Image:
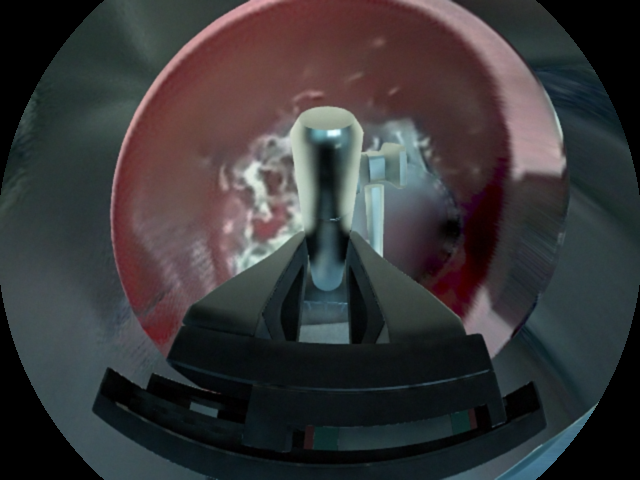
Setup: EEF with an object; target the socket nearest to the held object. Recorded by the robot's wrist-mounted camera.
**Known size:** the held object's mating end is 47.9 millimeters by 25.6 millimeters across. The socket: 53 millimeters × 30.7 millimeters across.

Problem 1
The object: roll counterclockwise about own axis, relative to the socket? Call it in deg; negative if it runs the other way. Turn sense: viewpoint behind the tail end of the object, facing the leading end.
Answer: -9
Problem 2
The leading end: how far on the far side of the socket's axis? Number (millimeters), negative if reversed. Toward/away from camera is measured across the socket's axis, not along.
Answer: +0.3
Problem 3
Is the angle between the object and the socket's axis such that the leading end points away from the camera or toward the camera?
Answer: Away
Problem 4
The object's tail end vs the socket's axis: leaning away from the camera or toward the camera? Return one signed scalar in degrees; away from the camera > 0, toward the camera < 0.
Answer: -4
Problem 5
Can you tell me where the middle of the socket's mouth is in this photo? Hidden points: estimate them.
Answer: [330, 306]
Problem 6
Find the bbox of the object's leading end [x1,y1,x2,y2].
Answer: [294, 279, 358, 313]
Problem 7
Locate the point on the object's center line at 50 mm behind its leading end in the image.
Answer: [327, 268]
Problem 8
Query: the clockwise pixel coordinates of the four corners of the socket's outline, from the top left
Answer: [298, 291], [359, 287], [364, 320], [300, 325]
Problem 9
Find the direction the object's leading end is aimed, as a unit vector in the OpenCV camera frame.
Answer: [0.03, 0.54, 0.84]
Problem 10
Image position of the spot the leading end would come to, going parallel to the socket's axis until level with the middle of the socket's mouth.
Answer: [326, 305]
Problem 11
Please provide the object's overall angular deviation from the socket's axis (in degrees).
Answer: 4°
